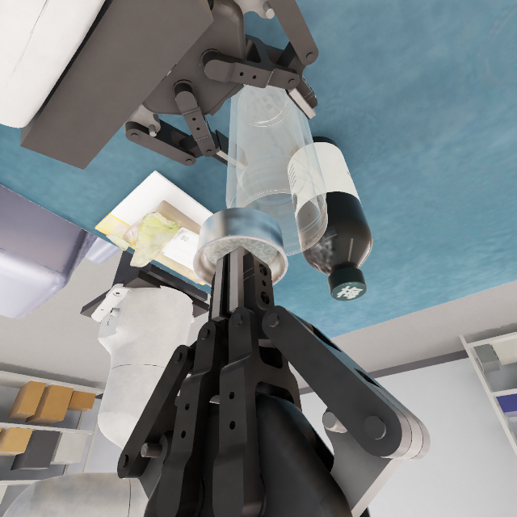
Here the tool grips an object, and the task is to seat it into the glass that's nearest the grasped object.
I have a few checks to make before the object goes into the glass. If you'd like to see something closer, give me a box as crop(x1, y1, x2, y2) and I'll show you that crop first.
crop(80, 70, 380, 370)
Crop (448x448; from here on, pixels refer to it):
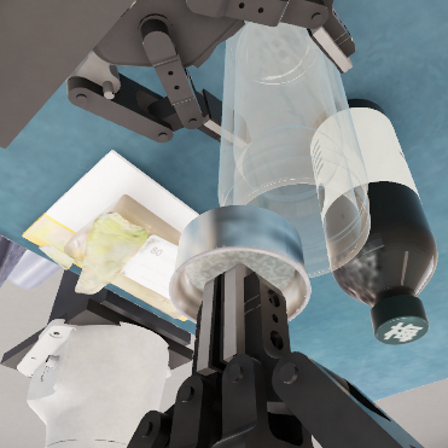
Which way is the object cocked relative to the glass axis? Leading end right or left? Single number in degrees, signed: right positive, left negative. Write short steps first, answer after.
Leading end at (240, 250)
10 mm back along its center line: (240, 270)
If it were straight, that would be at (240, 270)
The difference has a component of 0.2 px left
At about 2.66 px/mm, that's 0.2 / 2.66 = 0.1 mm
Its rear end leans asin(0.1 / 10) = 1° that way, so its leading end points right
Answer: 1
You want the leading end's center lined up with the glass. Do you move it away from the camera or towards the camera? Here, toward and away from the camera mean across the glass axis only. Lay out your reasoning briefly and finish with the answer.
Leading end at (240, 250), glass at (296, 235)
Gap along the axis ≈ 13.0 mm
Pushed straight in, it lands at (240, 226)
Its miss has a component of 12.2 px towards the camera
Scale that way ≈ 1.7 px/mm
Offset = 12.2 / 1.7 = 7.2 mm
Answer: Away
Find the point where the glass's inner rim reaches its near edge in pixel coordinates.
(297, 184)
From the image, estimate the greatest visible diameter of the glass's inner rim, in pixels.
130
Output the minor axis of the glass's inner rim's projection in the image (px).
90
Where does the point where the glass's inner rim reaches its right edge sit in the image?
(361, 231)
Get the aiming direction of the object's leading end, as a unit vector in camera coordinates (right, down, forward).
[-0.03, -0.79, 0.61]
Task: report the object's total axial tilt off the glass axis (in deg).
0
